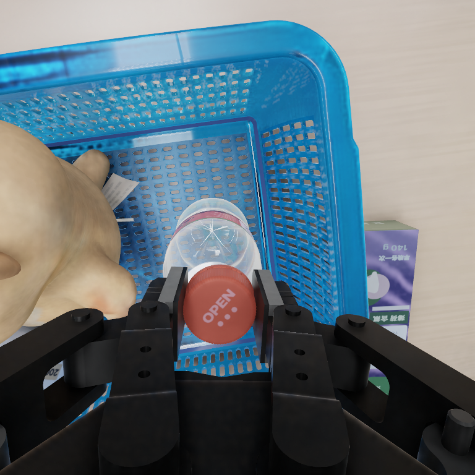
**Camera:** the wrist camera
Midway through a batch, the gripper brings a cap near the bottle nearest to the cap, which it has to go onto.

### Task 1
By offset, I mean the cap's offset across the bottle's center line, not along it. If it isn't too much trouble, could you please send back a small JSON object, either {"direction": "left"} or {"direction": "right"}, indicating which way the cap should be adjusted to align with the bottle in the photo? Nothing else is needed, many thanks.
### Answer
{"direction": "left"}
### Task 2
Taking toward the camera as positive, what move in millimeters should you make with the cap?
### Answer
-8 mm
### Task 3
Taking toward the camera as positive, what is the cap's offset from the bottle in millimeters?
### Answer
8 mm
